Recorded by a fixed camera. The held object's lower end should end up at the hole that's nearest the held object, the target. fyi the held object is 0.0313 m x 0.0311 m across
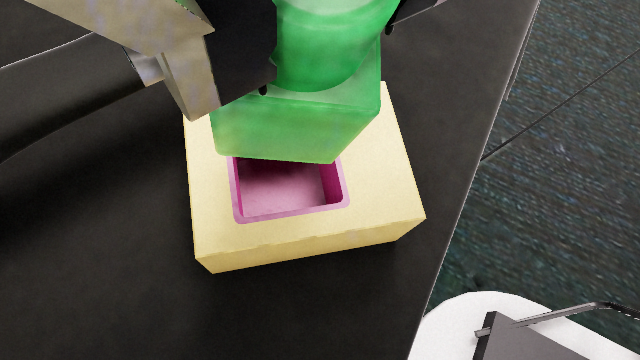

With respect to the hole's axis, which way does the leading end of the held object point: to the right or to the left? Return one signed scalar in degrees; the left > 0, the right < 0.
+6

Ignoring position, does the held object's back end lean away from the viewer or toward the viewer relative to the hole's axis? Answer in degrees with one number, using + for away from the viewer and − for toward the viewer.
-9

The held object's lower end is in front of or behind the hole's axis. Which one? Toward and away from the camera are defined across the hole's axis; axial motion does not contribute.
behind

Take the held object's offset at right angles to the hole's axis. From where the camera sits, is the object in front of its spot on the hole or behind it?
behind

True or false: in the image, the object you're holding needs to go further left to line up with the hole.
False

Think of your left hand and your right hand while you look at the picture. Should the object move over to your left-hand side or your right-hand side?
It should move over to the right-hand side.

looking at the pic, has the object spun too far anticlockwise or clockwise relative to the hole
clockwise

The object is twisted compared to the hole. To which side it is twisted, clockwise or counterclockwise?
Clockwise

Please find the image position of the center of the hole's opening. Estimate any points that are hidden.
(284,161)

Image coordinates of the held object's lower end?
(278,105)

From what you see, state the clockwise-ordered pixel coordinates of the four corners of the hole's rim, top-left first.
(227,123), (323,112), (344,201), (240,218)

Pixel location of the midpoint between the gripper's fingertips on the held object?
(307,29)

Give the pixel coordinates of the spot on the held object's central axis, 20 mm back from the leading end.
(288,70)

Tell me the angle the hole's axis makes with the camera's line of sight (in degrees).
24

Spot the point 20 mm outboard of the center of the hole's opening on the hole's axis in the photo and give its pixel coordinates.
(286,134)

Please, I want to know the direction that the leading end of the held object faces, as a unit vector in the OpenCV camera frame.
[-0.21, 0.20, 0.96]

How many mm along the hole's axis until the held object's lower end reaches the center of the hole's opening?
30.4 mm

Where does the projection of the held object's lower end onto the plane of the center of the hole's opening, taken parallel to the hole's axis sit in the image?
(277,153)
